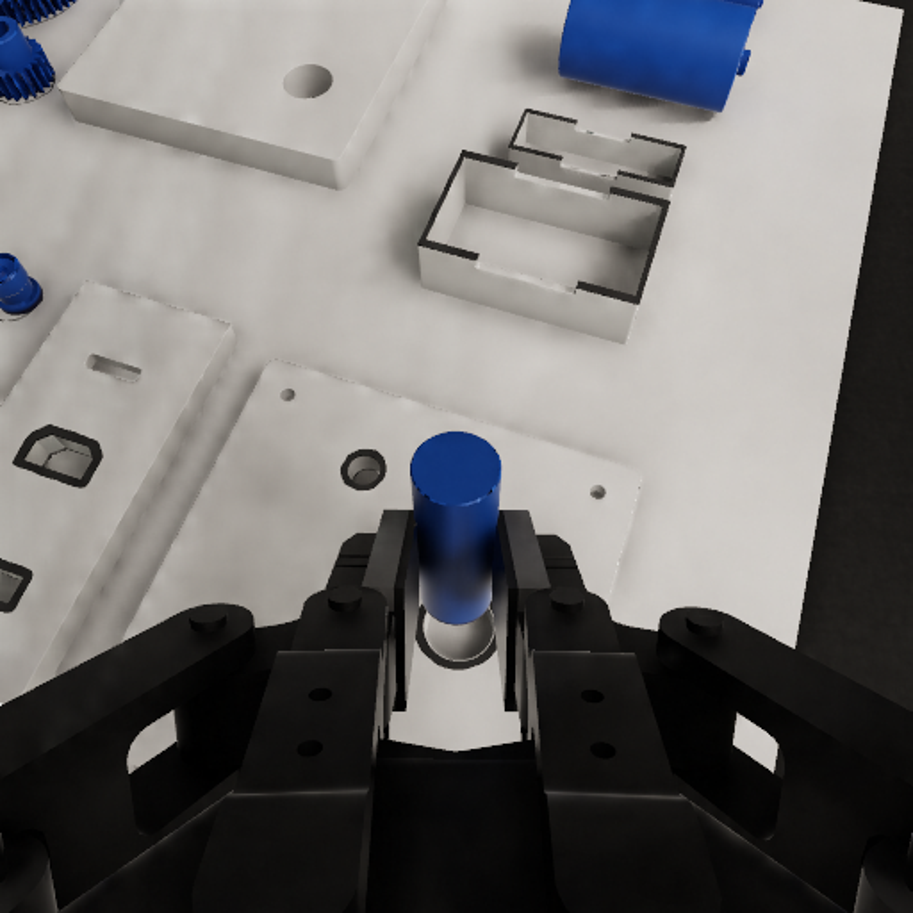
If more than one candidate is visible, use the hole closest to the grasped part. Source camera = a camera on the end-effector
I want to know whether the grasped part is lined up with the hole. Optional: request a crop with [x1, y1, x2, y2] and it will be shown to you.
[340, 480, 600, 740]
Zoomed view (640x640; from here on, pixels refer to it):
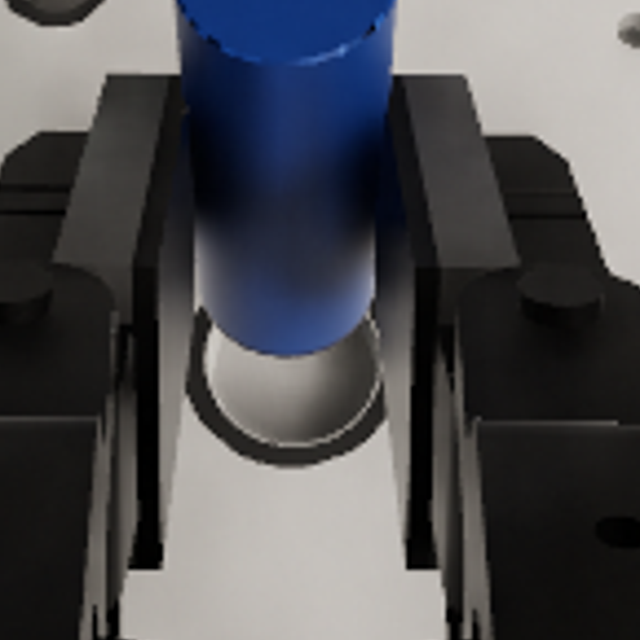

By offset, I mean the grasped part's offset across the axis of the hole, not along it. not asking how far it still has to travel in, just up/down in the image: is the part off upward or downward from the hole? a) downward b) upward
b

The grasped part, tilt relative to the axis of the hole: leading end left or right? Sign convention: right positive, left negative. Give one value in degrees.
-1

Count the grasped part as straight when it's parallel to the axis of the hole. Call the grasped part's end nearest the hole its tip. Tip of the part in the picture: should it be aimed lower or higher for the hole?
higher

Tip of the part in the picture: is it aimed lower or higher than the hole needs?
lower
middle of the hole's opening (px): (293, 358)
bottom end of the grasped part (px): (286, 278)
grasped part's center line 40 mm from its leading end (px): (285, 37)
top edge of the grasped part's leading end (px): (286, 199)
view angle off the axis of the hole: 14°
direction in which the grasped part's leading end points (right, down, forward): [0.00, 0.58, 0.81]

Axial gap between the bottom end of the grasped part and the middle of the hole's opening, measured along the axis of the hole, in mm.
Can't tell exactly when looking along the axis: about 3 to 24 mm. A look from the side would help.
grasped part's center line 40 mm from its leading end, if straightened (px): (278, 123)
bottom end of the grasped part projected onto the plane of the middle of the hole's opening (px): (289, 336)
